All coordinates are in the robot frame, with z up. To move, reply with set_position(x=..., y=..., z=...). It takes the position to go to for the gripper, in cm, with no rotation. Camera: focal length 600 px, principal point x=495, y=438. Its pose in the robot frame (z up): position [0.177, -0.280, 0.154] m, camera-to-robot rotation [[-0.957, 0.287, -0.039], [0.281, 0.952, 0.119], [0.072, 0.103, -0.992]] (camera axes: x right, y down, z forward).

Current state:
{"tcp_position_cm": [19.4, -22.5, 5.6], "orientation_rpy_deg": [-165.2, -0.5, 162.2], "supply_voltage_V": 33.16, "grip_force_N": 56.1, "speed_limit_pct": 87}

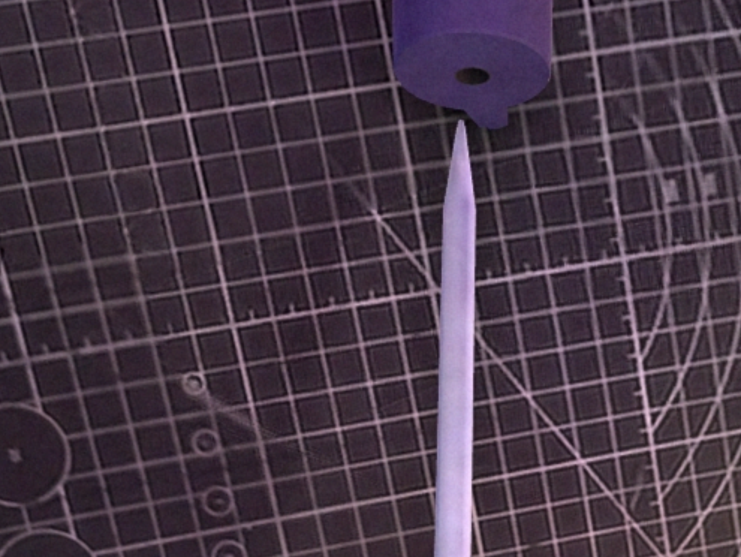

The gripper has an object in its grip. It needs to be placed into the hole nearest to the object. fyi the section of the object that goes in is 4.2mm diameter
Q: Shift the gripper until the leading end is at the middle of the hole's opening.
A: set_position(x=18.9, y=-23.4, z=5.2)
